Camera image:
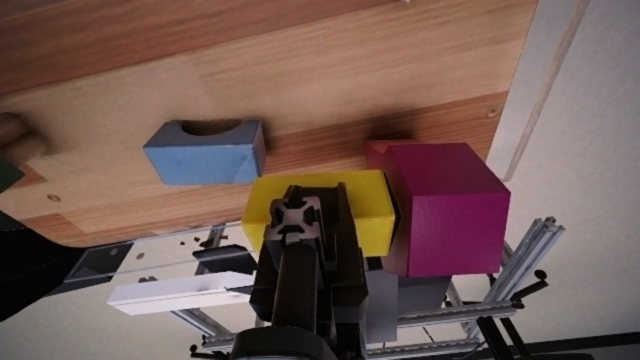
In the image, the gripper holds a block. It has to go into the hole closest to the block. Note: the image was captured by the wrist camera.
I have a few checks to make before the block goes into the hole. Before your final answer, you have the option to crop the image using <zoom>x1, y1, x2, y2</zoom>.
<zoom>180, 0, 510, 330</zoom>
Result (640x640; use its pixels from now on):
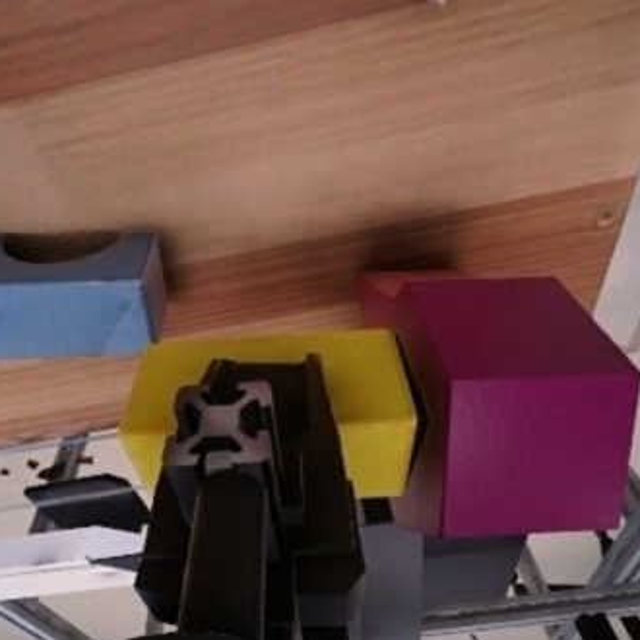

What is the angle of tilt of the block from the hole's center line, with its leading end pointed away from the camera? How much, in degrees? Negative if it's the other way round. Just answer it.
-6.3

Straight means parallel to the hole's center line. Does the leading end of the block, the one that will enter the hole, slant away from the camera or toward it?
toward

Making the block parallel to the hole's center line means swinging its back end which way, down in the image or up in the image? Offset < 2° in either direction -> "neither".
neither

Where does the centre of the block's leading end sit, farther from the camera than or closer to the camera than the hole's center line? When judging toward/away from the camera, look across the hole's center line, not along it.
Closer

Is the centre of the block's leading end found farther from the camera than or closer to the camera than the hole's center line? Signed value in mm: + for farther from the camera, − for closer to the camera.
-12.4

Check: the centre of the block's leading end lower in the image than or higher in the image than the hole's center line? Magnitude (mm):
0.1 mm higher

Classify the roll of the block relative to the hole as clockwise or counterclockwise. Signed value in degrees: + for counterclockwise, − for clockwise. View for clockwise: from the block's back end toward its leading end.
-0.2

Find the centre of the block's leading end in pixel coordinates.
(399, 411)

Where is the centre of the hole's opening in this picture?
(399, 411)

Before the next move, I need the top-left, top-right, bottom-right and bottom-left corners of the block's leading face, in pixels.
(393, 325), (420, 421), (405, 498), (385, 404)

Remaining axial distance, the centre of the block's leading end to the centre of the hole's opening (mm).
3.7 mm

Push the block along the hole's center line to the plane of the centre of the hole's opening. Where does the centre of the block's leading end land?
(415, 410)
